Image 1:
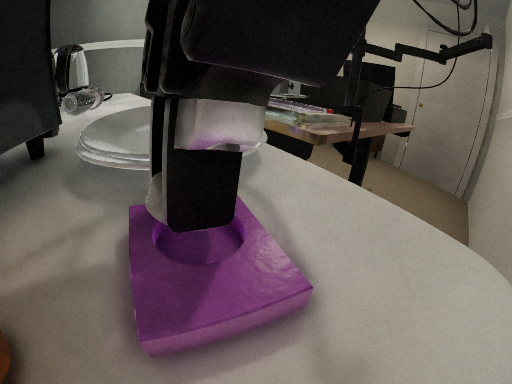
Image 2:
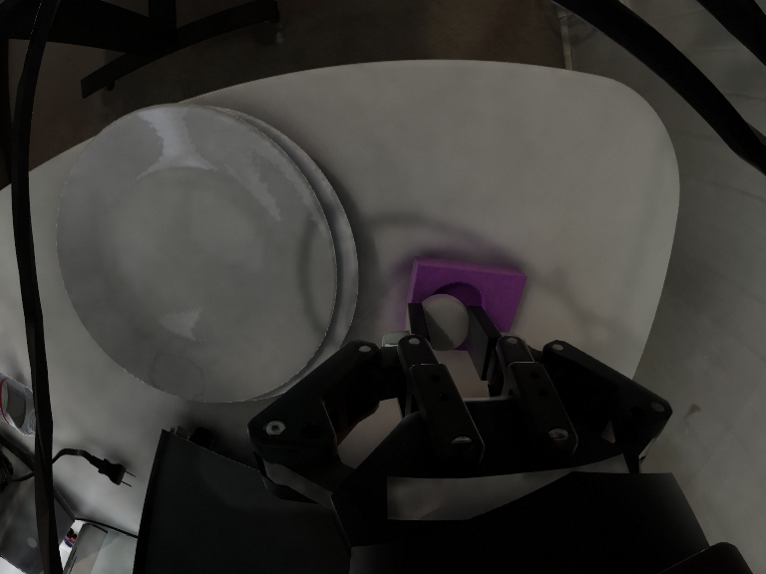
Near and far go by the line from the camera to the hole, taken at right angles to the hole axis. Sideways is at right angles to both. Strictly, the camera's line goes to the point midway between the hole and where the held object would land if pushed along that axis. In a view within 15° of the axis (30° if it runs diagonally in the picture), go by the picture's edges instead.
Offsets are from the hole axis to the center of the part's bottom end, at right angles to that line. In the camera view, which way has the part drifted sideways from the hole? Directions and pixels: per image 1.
To the left
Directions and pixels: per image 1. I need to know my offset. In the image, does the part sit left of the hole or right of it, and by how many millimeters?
Left of it, 5 mm
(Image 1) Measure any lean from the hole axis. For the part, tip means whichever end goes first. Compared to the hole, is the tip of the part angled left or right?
Left.
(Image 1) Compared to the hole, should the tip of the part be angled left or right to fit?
Right.
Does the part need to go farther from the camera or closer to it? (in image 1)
Closer to the camera, by 7 mm.
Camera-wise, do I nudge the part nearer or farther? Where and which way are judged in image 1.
nearer
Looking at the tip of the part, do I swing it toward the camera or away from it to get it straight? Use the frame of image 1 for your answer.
Away
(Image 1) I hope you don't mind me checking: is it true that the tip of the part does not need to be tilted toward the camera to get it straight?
Yes
